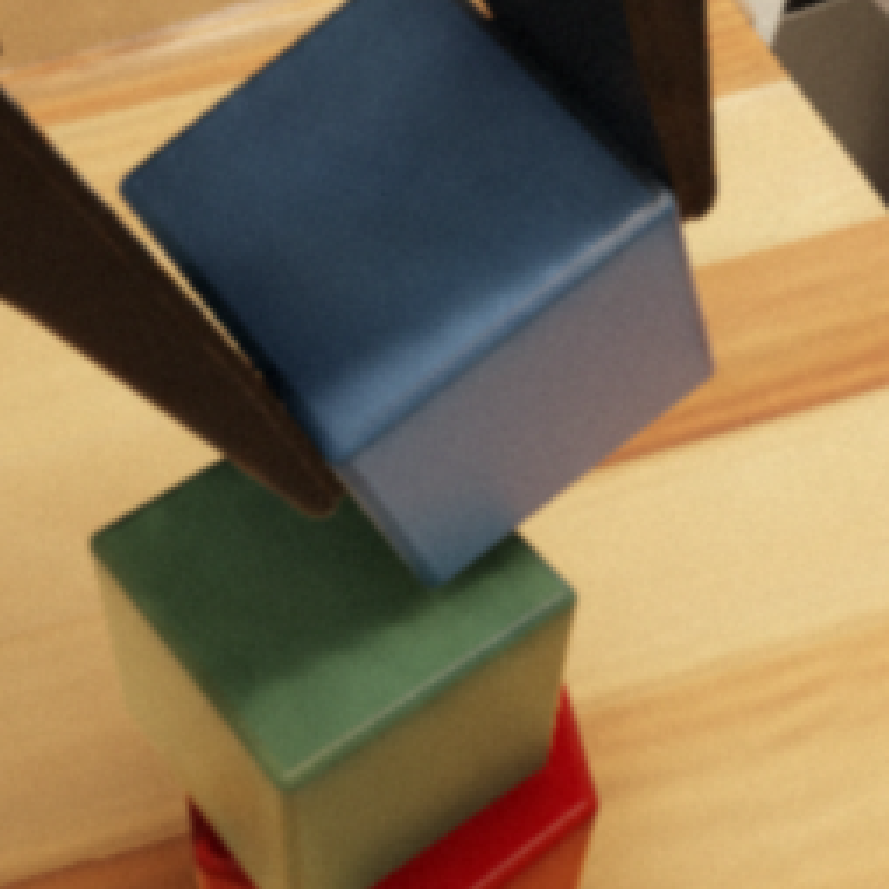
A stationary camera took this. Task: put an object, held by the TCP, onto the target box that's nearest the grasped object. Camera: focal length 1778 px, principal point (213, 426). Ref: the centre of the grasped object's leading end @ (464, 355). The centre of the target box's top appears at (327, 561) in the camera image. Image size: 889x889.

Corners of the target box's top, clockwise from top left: (79, 532), (365, 365), (587, 592), (283, 794)
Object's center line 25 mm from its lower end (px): (384, 205)
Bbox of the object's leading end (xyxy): [232, 137, 724, 598]
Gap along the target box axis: 7 mm
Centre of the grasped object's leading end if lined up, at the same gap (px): (326, 515)
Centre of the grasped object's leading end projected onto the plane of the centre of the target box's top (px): (460, 405)
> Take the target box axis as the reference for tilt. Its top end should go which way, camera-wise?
Away from the camera.
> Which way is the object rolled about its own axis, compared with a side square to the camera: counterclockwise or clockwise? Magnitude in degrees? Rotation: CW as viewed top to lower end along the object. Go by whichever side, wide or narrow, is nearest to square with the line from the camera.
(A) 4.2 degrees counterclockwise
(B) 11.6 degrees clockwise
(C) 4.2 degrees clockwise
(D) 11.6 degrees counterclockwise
D
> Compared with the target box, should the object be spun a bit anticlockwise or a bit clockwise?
anticlockwise
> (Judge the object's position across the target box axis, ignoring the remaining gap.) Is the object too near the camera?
No
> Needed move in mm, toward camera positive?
16 mm
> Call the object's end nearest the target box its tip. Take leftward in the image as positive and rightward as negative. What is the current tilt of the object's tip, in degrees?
-15.3°
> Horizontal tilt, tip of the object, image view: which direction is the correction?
Left
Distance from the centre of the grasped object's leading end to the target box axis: 19 mm
